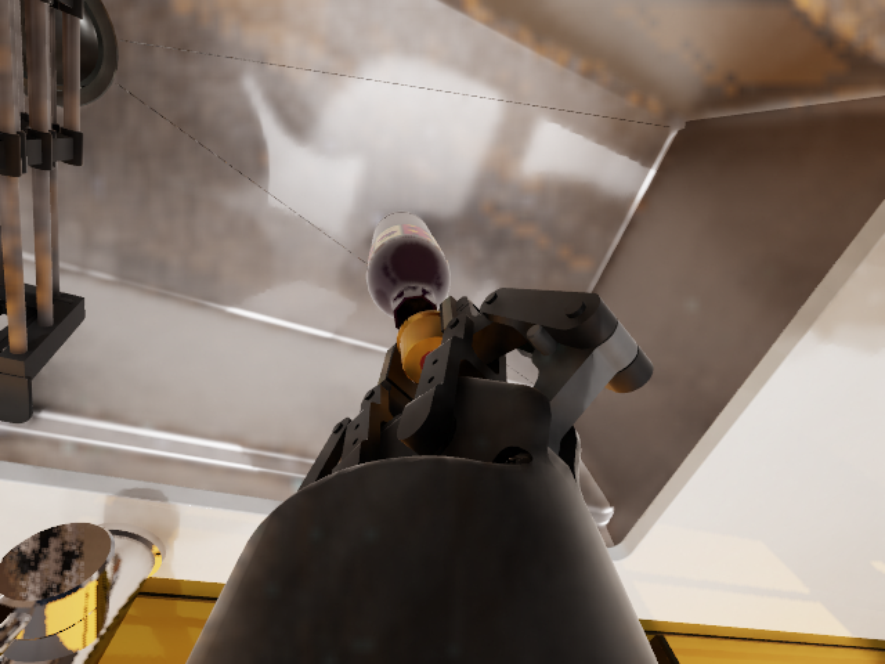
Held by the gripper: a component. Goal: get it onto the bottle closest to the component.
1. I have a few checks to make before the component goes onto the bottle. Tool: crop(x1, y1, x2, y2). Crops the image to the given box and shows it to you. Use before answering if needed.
crop(360, 260, 500, 400)
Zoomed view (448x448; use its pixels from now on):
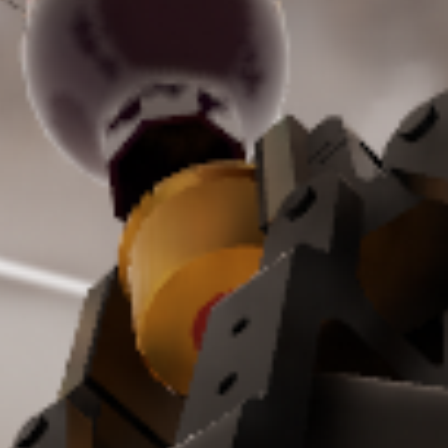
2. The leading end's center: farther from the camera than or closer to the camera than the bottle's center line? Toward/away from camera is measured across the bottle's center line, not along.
farther
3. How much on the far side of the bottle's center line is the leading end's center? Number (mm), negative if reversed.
2.6
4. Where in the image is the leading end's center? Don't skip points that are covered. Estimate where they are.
(222, 253)
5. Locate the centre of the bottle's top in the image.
(179, 181)
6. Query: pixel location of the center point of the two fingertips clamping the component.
(230, 258)
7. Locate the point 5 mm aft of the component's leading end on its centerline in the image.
(226, 271)
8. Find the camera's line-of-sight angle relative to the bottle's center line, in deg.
23 degrees
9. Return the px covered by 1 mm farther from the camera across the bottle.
5.3
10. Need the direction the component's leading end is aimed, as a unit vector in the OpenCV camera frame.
[-0.15, -0.52, 0.84]
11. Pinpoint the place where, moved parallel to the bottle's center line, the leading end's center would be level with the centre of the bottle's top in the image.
(207, 188)
